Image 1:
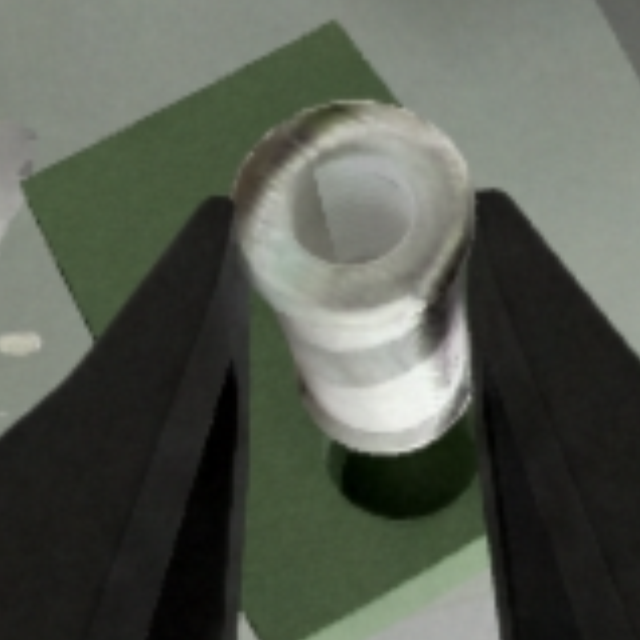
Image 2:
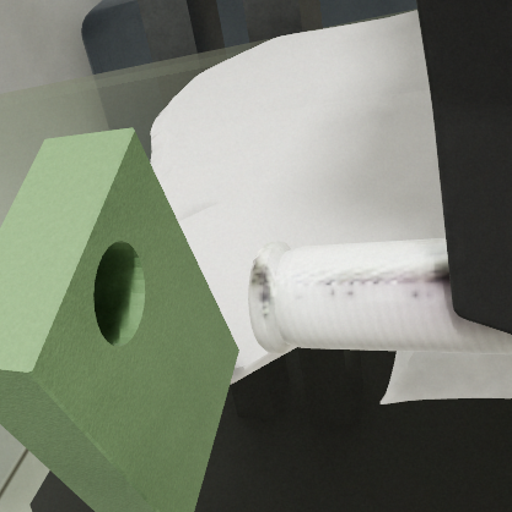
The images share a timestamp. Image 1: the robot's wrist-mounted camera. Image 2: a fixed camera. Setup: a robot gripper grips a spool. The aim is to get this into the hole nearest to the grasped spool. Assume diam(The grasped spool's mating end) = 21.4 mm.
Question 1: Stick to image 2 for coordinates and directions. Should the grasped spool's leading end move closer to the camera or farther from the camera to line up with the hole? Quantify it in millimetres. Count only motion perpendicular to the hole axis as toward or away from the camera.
0.5 mm farther

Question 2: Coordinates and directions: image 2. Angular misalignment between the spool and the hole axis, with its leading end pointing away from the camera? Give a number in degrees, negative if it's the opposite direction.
2.2

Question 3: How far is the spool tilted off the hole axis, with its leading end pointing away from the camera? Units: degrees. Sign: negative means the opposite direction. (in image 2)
2.2
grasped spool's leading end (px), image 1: (386, 371)
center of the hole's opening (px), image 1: (403, 444)
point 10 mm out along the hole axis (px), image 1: (397, 424)
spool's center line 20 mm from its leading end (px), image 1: (372, 318)
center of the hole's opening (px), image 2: (120, 294)
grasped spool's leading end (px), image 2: (267, 297)
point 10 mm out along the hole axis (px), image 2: (162, 295)
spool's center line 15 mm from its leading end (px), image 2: (349, 296)
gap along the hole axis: 32.4 mm
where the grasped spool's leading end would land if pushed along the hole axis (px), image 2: (119, 294)
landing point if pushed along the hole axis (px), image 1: (406, 445)
